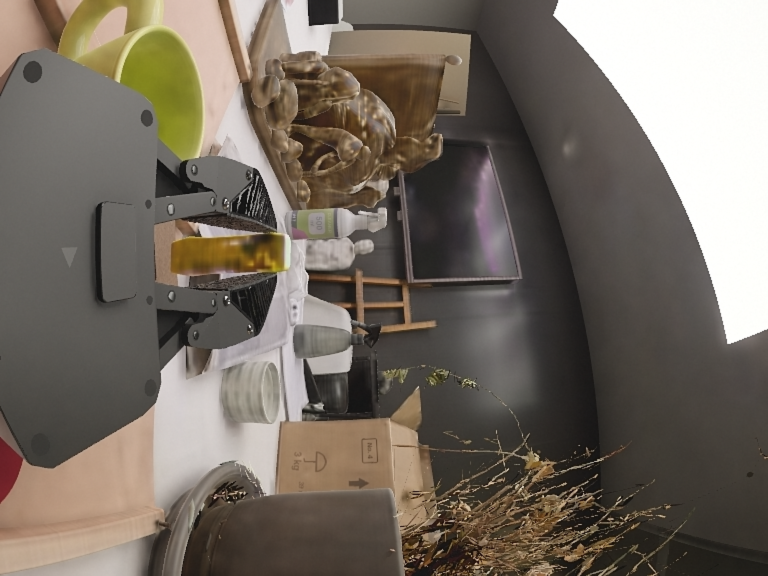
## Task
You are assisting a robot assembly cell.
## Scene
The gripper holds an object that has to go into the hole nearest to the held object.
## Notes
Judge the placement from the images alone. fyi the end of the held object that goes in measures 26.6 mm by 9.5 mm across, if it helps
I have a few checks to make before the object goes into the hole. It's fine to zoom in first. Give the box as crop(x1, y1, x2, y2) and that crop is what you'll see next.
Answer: crop(80, 140, 320, 380)
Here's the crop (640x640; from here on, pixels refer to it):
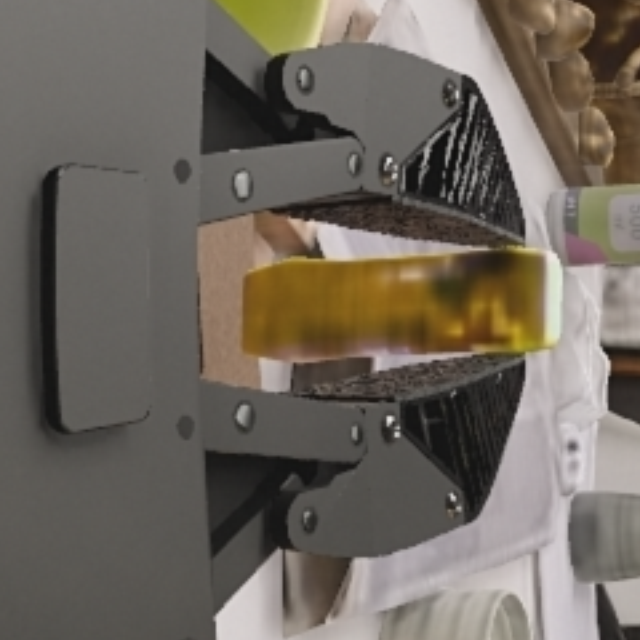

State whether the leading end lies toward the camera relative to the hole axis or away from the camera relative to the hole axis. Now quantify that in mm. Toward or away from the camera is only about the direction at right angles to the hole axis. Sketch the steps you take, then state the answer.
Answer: Leading end at (249, 313), hole at (186, 321)
Gap along the axis ≈ 21.3 mm
Pushed straight in, it lands at (189, 319)
Its miss has a component of 3.3 px away from the camera
Scale that way ≈ 2.06 px/mm
Offset = 3.3 / 2.06 = 1.6 mm
Answer: away, 1.6 mm

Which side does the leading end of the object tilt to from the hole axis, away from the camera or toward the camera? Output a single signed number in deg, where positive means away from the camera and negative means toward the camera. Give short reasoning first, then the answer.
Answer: Leading end at (249, 313)
50 mm back along its center line: (396, 304)
If it were straight, that would be at (414, 301)
The difference has a component of 14.9 px toward the camera
At about 1.58 px/mm, that's 14.9 / 1.58 = 9.4 mm
Its back end leans asin(9.4 / 50) = 11° that way, so its leading end points away from the camera
Answer: 11

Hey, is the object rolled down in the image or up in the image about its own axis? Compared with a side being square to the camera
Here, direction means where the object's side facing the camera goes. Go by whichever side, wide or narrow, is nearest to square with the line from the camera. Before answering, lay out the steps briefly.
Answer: Across its leading end, its midline runs from (249, 355) to (251, 271)
Square to the camera, that would run from (252, 355) to (248, 271)
So it's rolled about 6° up in the image
Answer: up

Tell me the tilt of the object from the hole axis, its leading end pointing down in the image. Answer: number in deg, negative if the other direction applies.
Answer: -1

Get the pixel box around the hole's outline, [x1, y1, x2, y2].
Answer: [169, 264, 204, 381]

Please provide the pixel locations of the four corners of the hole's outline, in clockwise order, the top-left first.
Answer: (169, 264), (198, 264), (204, 376), (175, 381)

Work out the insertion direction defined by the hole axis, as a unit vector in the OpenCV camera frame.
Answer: [-1.00, 0.04, -0.04]

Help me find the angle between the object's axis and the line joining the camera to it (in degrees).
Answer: 46°

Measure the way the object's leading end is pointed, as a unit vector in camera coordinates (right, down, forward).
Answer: [-0.99, 0.00, 0.14]
